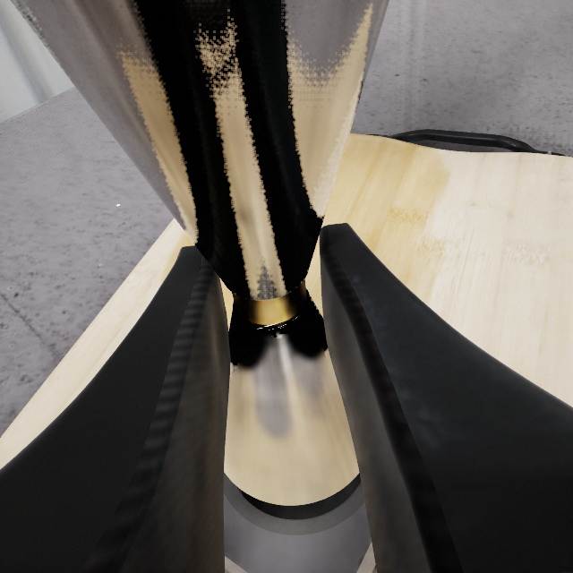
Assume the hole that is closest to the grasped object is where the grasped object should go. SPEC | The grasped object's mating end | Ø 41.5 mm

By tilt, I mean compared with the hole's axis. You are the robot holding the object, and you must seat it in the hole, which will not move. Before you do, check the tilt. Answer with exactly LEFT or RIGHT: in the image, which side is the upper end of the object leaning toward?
RIGHT
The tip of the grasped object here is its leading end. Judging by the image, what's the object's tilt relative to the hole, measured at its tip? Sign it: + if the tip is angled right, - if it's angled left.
-2°
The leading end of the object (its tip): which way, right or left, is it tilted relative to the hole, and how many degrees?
Left, 2°
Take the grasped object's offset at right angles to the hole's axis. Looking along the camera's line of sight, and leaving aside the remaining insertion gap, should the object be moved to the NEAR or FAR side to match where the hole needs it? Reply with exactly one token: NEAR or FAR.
FAR
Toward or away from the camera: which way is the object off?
Toward the camera
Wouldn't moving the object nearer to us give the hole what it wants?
No
